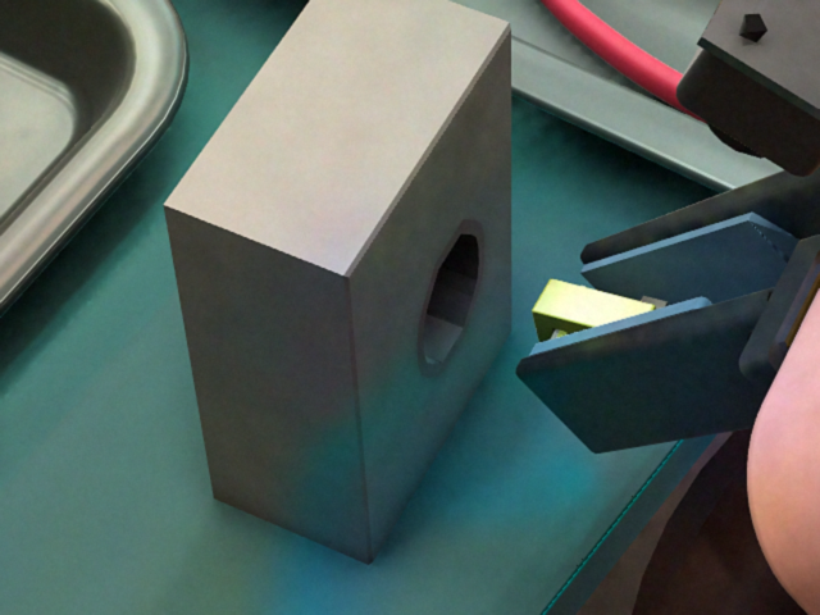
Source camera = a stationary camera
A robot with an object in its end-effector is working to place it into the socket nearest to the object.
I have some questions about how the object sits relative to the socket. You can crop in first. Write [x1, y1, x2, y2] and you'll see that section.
[330, 140, 660, 470]
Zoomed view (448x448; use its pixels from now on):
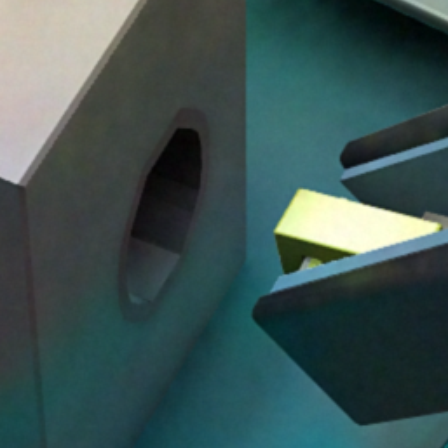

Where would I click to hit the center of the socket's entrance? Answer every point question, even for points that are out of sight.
[164, 216]

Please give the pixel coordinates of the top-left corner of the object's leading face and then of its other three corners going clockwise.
[298, 186], [326, 309], [301, 353], [271, 231]

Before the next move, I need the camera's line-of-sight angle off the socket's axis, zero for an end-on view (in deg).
74 deg

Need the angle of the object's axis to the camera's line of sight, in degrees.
68 deg

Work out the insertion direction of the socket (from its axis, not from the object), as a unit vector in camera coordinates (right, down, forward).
[-0.89, -0.35, 0.29]

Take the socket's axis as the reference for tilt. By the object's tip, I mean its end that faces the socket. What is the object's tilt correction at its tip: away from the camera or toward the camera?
The tip needs 8° toward the camera.

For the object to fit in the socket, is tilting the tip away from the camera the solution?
No

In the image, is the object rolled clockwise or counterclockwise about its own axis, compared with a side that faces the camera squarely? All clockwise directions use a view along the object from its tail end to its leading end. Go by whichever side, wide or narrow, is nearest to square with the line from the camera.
Clockwise

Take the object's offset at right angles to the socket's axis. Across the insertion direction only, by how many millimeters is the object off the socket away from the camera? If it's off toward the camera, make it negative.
-7.6 mm

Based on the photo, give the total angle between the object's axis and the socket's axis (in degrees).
10 deg
